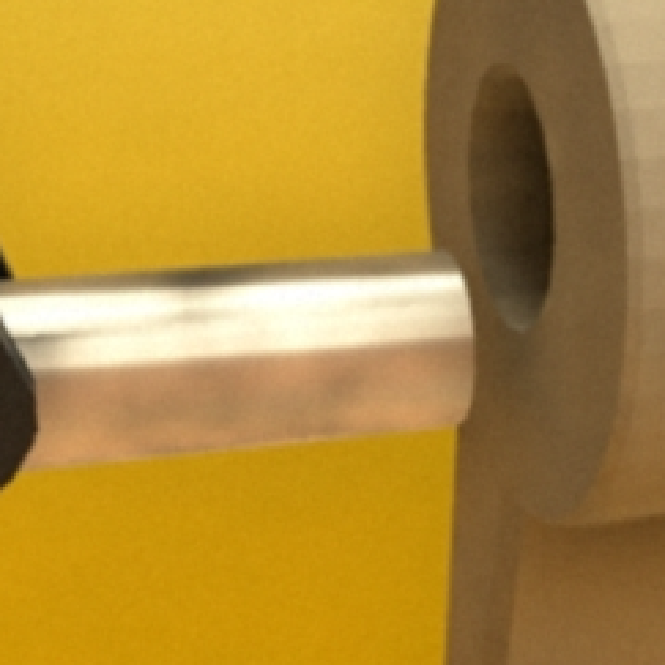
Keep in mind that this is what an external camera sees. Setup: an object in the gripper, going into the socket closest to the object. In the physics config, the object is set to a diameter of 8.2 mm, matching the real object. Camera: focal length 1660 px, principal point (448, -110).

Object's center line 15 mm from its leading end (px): (139, 363)

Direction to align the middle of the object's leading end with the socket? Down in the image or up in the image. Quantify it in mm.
Up, 6.5 mm

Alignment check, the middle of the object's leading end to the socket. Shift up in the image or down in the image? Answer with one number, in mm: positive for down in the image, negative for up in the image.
-6.5
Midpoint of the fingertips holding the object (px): (13, 463)

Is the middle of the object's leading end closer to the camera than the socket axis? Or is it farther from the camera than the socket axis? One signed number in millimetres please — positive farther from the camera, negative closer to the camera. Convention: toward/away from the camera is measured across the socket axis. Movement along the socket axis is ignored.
2.4

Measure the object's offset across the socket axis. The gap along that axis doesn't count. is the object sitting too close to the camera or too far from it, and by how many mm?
too far from the camera, 2.4 mm
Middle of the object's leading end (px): (448, 336)
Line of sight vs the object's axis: 73°
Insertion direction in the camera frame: [0.96, -0.02, 0.29]
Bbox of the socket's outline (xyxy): [467, 62, 554, 330]
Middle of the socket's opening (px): (507, 195)
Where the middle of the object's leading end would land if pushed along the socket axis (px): (505, 331)
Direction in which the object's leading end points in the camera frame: [0.95, 0.00, 0.30]
